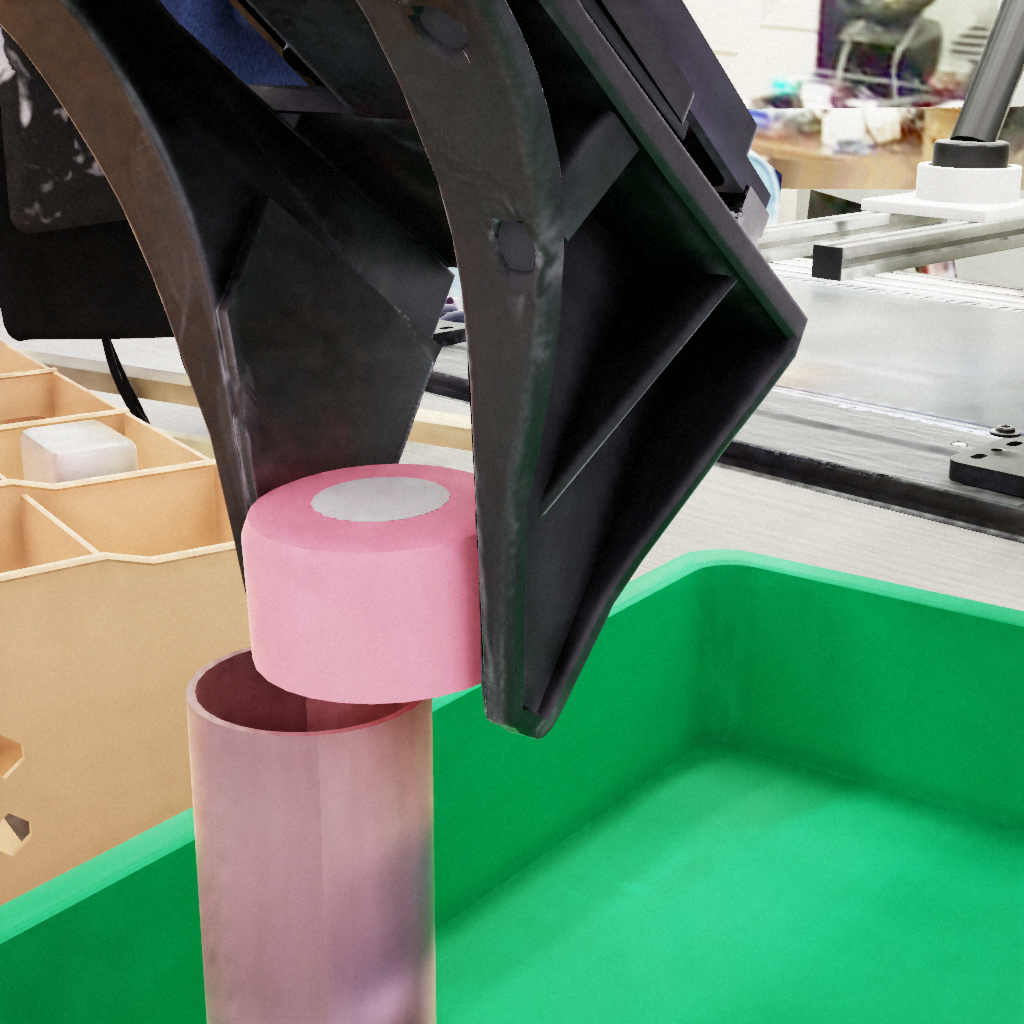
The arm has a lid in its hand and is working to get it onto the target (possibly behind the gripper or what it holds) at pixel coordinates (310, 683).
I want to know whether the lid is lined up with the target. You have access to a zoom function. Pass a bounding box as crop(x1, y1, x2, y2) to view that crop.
crop(20, 230, 650, 860)
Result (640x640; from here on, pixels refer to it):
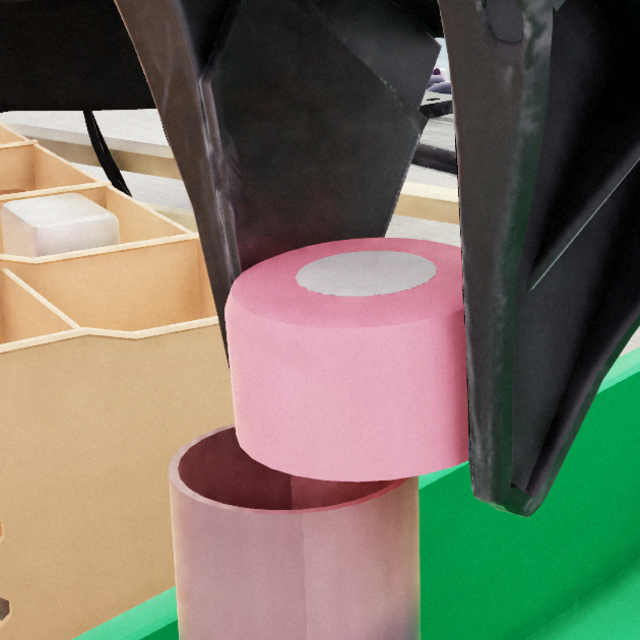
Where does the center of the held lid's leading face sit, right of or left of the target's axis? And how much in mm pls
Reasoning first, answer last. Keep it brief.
Lower end at (375, 420), target at (294, 460)
Gap along the axis ≈ 10.3 mm
Pushed straight on, it lands at (376, 479)
Its miss has a component of 81.6 px right
Scale that way ≈ 6.11 px/mm
Offset = 81.6 / 6.11 = 13.4 mm
Answer: Right, 13.4 mm
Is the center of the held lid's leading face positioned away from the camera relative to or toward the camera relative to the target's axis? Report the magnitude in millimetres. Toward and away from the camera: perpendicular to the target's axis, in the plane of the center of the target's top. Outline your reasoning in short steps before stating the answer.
Lower end at (375, 420), target at (294, 460)
Gap along the axis ≈ 10.3 mm
Pushed straight on, it lands at (376, 479)
Its miss has a component of 22.2 px toward the camera
Scale that way ≈ 2.47 px/mm
Offset = 22.2 / 2.47 = 9.0 mm
Answer: Toward, 9.0 mm
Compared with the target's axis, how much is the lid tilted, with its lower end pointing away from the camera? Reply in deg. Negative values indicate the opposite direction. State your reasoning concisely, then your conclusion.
If it were straight, the lid would be seen about 68° from end-on
It's seen about 66° from end-on
Its tail end leans 68 - 66 = 2° toward the camera, so its lower end points away from the camera
Answer: 2
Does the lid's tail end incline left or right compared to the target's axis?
Left
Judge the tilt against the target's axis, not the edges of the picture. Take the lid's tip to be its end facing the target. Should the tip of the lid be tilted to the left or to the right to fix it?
The tip should be tilted to the left.
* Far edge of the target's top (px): (296, 413)
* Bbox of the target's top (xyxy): [169, 414, 418, 514]
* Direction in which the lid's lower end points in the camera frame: [0.03, 0.94, 0.33]
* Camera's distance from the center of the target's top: 27.5 cm
